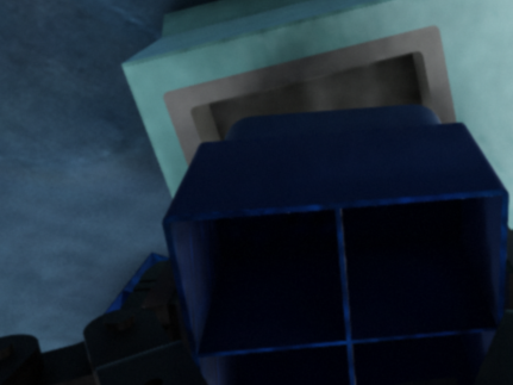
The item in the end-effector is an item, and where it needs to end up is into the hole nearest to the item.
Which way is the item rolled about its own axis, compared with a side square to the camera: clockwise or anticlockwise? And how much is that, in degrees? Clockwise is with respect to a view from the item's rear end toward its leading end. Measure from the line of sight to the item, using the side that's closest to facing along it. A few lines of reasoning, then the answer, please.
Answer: Across its leading end, its midline runs from [236, 216] to [442, 199]
Square to the camera, that would run from [236, 215] to [442, 201]
So it's rolled about 1° anticlockwise
So: Anticlockwise, 1 degree
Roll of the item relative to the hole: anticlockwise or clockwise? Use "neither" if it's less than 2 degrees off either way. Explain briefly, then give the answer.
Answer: Across its leading end, its midline runs from [236, 216] to [442, 199]
Matched to the hole, that would run from [240, 231] to [440, 184]
So it's rolled about 10° clockwise
So: Clockwise
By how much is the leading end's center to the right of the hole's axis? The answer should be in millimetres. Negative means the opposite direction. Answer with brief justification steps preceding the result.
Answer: Leading end at [340, 208], hole at [334, 186]
Gap along the axis ≈ 4.3 mm
Pushed straight in, it lands at [339, 202]
Its miss has a component of 3.1 px to the right
Scale that way ≈ 3.39 px/mm
Offset = 3.1 / 3.39 = 0.9 mm
So: 0.9
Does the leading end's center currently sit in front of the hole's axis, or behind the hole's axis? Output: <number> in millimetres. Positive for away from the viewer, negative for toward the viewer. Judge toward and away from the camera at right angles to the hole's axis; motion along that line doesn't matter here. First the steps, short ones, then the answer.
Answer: Leading end at [340, 208], hole at [334, 186]
Gap along the axis ≈ 4.3 mm
Pushed straight in, it lands at [339, 202]
Its miss has a component of 16.0 px away from the viewer
Scale that way ≈ 3.13 px/mm
Offset = 16.0 / 3.13 = 5.1 mm
So: 5.1
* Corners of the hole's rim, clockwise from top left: [189, 108], [421, 50], [462, 255], [258, 306]
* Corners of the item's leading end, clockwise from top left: [220, 118], [441, 101], [442, 285], [250, 302]
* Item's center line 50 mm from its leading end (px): [347, 313]
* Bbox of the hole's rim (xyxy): [189, 50, 462, 306]
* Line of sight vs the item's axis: 27 degrees
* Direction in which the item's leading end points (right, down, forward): [-0.07, -0.41, 0.91]
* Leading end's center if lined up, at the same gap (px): [335, 192]
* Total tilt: 3 degrees
